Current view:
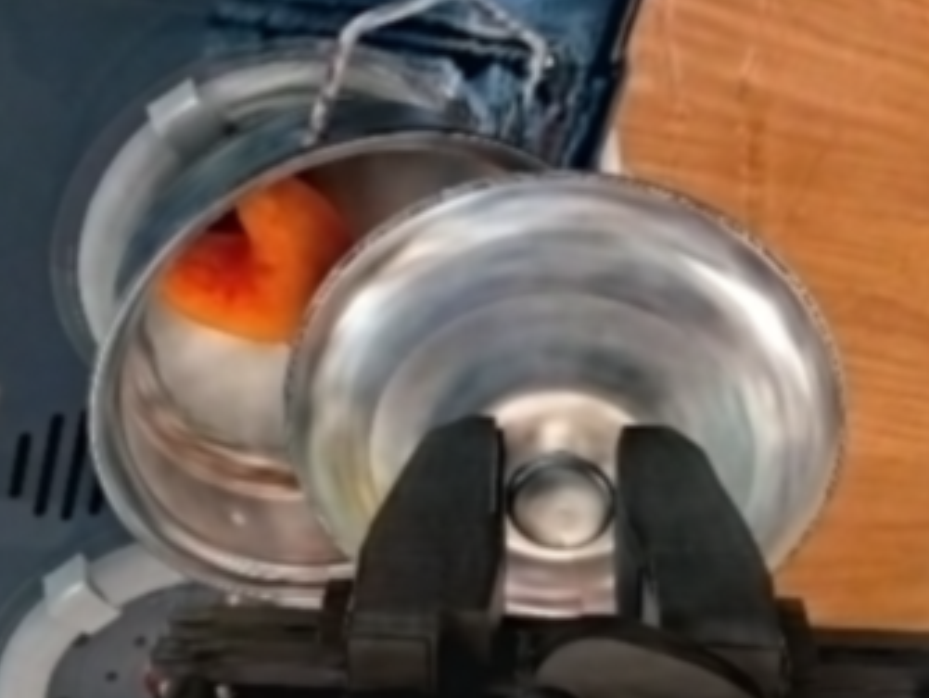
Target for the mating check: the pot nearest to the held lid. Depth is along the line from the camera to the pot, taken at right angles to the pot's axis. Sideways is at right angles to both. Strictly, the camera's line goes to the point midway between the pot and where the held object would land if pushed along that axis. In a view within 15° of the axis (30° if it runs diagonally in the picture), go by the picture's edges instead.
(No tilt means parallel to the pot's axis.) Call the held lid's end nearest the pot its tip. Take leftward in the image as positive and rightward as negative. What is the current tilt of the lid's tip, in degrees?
-20.0°
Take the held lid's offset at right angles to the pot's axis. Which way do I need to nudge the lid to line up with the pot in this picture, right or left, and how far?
Left, 23.8 mm
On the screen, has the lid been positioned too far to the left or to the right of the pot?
It has been positioned too far to the right.
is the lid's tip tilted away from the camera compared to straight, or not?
yes
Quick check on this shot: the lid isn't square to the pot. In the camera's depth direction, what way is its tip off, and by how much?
Away from the camera, 16.3°
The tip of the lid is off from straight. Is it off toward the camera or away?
away
